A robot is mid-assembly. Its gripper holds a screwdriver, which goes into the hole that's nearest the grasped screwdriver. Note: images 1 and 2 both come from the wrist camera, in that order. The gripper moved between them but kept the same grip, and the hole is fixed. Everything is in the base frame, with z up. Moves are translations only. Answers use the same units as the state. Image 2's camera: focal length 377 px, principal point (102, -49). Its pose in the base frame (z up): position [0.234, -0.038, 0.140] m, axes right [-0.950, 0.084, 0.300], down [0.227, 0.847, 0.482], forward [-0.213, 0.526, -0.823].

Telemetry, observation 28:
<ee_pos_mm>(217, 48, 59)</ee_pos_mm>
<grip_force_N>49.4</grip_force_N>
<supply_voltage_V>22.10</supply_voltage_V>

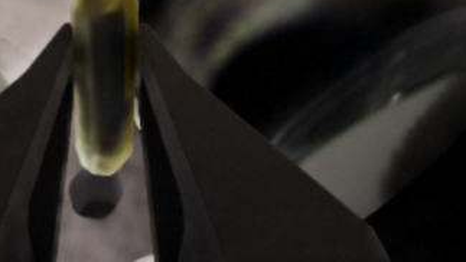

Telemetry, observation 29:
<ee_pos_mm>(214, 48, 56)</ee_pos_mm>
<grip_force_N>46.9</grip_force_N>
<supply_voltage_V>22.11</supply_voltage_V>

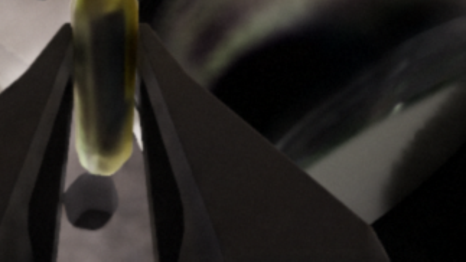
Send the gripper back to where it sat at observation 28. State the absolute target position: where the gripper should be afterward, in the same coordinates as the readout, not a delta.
(217, 48, 59)
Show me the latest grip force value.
46.9 N
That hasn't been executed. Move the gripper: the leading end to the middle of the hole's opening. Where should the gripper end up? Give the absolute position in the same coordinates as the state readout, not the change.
(221, 87, 48)
